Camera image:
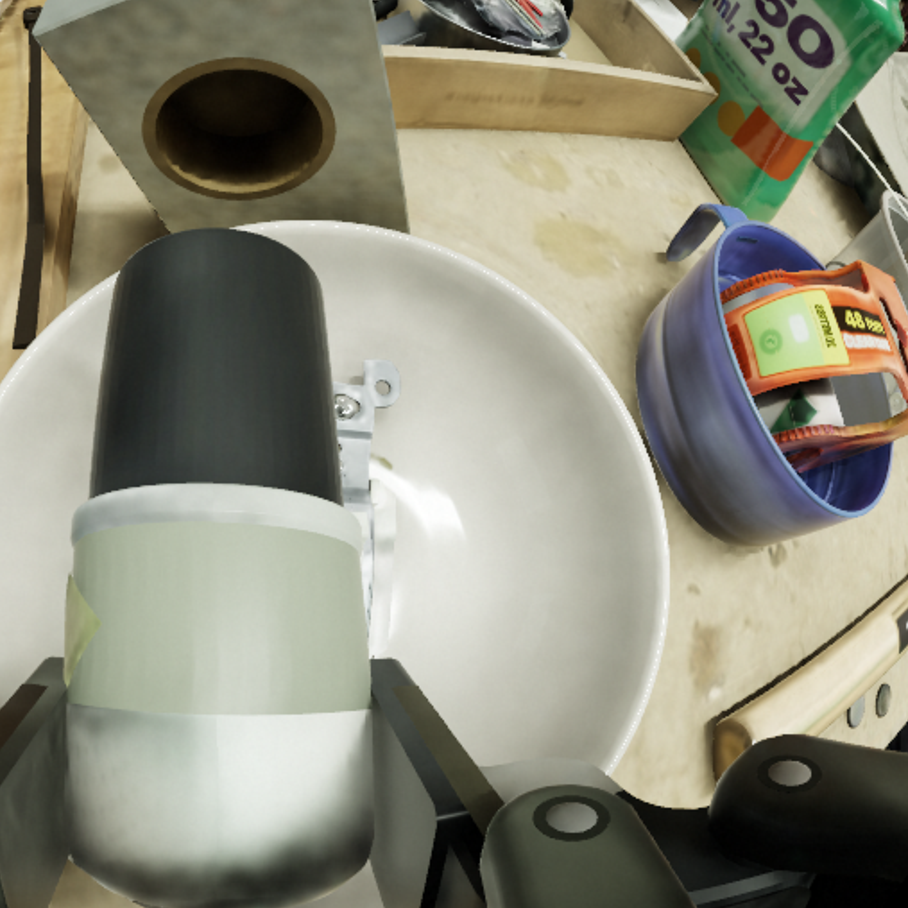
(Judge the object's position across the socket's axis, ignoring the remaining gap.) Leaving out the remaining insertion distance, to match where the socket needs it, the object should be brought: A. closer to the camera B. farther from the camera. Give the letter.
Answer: B
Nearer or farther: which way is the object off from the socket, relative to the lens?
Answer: Nearer
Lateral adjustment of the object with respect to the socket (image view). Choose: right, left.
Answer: Right
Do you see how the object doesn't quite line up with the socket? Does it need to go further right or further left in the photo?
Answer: It needs to go further right.
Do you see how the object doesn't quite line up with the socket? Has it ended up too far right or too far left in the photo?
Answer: It's ended up too far left.
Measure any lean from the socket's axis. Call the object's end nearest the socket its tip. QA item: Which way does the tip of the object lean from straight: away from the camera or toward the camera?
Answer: The tip leans 5° away from the camera.
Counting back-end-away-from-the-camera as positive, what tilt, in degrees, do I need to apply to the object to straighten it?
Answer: 5 degrees
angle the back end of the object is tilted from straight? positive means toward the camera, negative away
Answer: +5°
